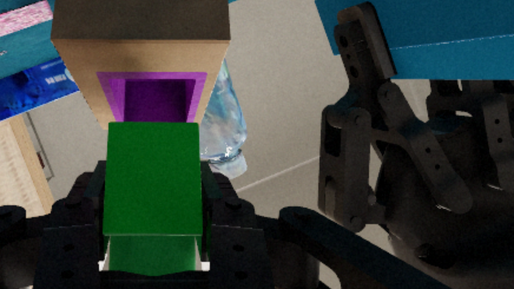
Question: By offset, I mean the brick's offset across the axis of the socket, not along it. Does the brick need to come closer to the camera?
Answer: No.

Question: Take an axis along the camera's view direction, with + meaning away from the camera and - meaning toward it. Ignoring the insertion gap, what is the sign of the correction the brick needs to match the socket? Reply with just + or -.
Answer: +

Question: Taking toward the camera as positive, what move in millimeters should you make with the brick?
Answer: -20.5 mm
